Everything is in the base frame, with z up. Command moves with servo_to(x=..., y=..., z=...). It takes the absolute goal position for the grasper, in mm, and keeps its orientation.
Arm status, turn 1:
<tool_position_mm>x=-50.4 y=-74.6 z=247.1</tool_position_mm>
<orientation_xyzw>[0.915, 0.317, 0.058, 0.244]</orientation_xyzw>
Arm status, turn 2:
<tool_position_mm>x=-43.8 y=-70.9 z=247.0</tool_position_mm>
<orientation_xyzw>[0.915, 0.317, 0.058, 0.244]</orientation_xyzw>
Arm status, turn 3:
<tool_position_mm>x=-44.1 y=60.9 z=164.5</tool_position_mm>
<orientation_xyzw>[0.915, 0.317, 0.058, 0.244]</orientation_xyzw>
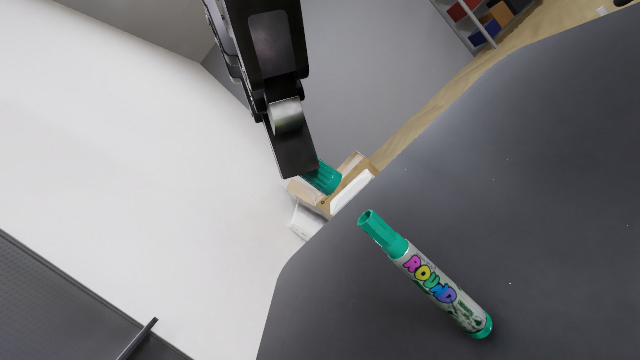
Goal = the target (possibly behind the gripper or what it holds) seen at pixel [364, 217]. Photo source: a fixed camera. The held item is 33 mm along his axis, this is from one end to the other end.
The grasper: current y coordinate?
60.9
